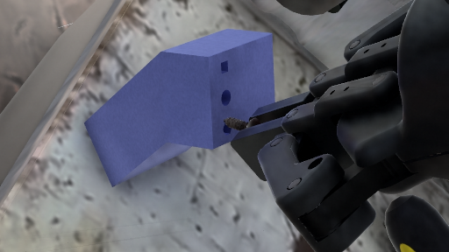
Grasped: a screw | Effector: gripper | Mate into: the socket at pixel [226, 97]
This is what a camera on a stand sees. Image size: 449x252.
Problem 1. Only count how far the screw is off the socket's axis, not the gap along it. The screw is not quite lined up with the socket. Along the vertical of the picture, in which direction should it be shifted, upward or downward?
Upward
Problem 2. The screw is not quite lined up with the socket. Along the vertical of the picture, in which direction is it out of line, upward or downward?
Downward
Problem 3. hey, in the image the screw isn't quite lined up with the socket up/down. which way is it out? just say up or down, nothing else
down
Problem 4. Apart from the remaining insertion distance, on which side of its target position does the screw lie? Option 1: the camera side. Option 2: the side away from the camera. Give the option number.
1
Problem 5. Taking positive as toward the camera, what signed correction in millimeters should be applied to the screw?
-4 mm
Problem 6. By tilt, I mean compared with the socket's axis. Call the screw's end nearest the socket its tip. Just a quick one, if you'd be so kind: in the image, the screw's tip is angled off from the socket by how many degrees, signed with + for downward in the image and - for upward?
-8°
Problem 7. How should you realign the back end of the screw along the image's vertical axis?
Tilt it up
